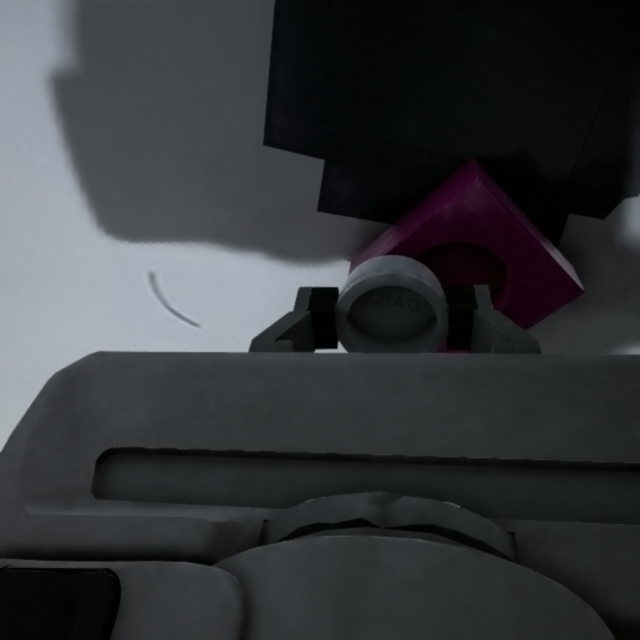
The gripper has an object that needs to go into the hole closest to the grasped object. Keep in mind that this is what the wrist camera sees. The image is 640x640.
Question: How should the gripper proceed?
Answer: Shift the object 24.2 mm right and 6.3 mm away from the camera. Then slide it straight in.
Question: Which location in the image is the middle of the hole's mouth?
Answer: (454, 290)
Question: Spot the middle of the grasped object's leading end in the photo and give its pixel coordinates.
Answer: (391, 298)
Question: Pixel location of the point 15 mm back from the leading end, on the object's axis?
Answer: (391, 319)
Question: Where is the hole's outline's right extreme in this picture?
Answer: (510, 288)
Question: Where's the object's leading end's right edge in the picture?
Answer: (441, 295)
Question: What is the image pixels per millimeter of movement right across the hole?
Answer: 2.6
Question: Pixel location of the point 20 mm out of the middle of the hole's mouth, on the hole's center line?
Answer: (457, 317)
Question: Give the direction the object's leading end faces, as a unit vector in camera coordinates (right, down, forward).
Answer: [0.12, -0.53, 0.84]
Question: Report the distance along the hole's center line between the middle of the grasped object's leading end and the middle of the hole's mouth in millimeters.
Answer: 14.9 mm
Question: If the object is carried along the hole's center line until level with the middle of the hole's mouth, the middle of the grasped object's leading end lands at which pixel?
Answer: (392, 279)
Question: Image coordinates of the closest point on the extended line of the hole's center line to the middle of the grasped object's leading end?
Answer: (456, 310)
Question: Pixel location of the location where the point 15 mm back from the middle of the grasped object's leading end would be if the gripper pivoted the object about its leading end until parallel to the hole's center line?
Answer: (390, 319)
